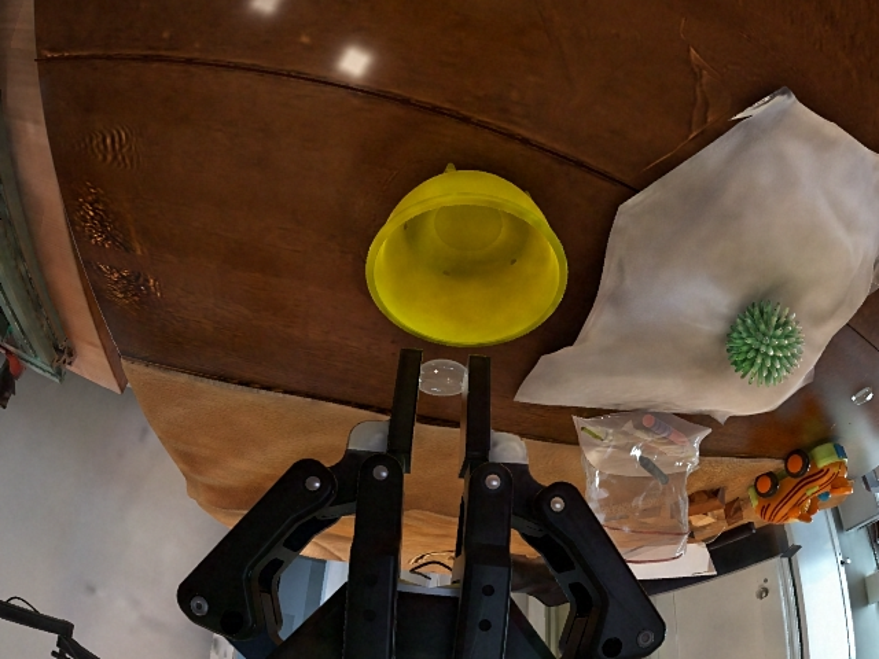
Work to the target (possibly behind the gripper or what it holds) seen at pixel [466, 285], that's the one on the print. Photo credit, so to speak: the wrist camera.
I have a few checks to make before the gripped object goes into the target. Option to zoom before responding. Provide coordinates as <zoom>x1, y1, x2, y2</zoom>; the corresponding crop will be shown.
<zoom>260, 110, 640, 490</zoom>
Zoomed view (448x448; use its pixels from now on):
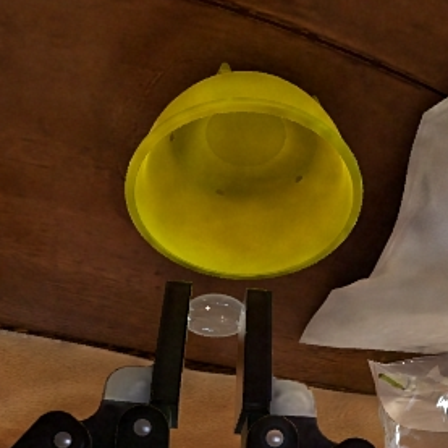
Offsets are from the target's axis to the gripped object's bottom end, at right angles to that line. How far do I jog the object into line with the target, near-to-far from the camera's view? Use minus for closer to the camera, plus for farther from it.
-34.2 mm
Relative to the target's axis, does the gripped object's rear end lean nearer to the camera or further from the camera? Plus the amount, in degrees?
8 degrees further
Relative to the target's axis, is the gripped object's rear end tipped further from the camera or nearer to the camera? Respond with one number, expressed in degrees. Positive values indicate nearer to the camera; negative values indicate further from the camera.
-8
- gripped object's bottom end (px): (216, 300)
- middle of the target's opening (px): (243, 206)
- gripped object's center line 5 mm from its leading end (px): (215, 315)
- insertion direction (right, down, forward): [0.05, -0.75, 0.66]
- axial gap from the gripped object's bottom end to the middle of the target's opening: 3.9 mm
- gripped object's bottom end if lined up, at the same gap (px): (243, 216)
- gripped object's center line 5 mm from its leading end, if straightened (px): (215, 313)
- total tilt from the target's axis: 8 degrees
